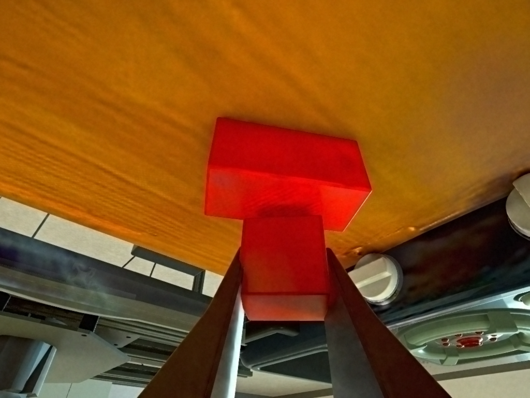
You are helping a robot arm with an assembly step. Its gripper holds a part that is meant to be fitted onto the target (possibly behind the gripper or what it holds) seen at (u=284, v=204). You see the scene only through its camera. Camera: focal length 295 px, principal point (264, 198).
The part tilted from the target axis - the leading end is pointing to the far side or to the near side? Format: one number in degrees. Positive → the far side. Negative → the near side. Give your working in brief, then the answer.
If it were straight, the part would be seen about 57° from end-on
It's seen about 60° from end-on
Its tail end leans 60 - 57 = 3° to the far side, so its leading end points to the near side
Answer: -3
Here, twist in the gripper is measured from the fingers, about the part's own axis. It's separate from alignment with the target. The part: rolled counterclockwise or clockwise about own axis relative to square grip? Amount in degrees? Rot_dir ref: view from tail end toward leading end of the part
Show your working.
Across its leading end, its midline runs from (248, 236) to (321, 234)
Square in the fingers, that would run from (247, 234) to (321, 236)
So it's rolled about 6° counterclockwise
Answer: 6 degrees counterclockwise
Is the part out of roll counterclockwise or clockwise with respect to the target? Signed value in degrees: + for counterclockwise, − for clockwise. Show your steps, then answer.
Across its leading end, its midline runs from (248, 236) to (321, 234)
Matched to the target, that would run from (248, 231) to (319, 240)
So it's rolled about 17° counterclockwise
Answer: 17
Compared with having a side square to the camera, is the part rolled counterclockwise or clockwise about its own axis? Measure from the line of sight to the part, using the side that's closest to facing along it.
counterclockwise
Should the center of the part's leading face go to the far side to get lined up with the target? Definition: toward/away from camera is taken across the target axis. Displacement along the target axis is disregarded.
no
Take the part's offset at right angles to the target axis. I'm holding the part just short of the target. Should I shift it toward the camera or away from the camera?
I should shift it toward the camera.
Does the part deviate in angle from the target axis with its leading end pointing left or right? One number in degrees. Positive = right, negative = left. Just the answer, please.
1
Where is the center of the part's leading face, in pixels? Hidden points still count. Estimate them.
(284, 235)
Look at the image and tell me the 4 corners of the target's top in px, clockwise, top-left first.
(206, 165), (374, 190), (343, 233), (203, 216)
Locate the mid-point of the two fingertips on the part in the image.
(281, 250)
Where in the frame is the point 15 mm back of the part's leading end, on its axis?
(284, 270)
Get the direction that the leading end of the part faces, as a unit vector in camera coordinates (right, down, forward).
[0.03, -0.79, 0.61]
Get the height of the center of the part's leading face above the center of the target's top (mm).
6.0
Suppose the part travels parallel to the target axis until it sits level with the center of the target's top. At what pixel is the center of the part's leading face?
(283, 223)
